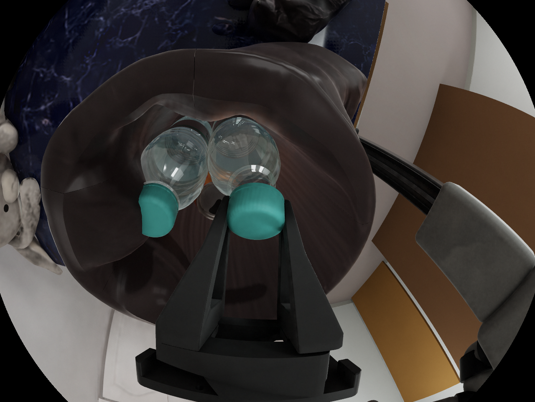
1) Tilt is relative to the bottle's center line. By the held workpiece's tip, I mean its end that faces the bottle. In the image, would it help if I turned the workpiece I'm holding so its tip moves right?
No
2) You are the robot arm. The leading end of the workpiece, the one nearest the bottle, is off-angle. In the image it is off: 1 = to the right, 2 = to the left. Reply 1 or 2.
1
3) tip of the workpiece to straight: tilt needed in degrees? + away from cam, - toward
+13°
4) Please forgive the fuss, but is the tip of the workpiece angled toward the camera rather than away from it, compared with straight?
Yes
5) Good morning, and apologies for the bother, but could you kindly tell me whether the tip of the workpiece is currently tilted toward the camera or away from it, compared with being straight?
Toward
